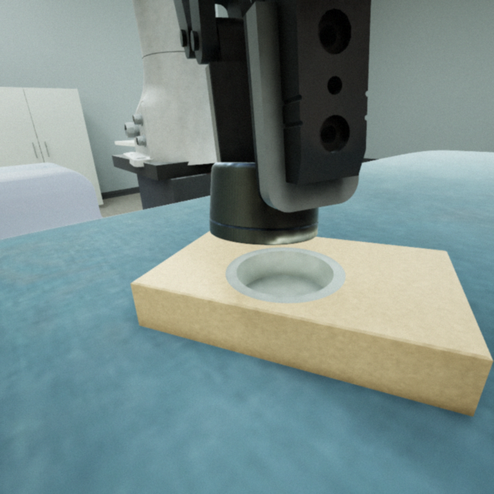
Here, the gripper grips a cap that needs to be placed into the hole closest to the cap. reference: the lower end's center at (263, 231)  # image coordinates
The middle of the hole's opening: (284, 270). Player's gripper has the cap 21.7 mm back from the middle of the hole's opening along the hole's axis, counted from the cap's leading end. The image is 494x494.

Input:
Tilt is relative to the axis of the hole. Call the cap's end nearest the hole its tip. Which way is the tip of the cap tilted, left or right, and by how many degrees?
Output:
Left, 2 degrees

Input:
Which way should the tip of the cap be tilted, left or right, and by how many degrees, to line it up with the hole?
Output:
Right, 2 degrees

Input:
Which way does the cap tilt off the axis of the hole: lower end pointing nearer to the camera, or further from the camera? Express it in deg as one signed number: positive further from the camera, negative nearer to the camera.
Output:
-8

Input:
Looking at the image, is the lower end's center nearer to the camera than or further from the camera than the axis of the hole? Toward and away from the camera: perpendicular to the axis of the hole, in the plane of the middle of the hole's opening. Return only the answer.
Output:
Nearer

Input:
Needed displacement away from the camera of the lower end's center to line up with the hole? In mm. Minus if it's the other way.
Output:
17.7
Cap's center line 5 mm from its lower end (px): (263, 214)
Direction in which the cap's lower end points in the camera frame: [-0.02, 0.96, 0.27]
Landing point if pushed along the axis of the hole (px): (264, 296)
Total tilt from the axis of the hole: 8°
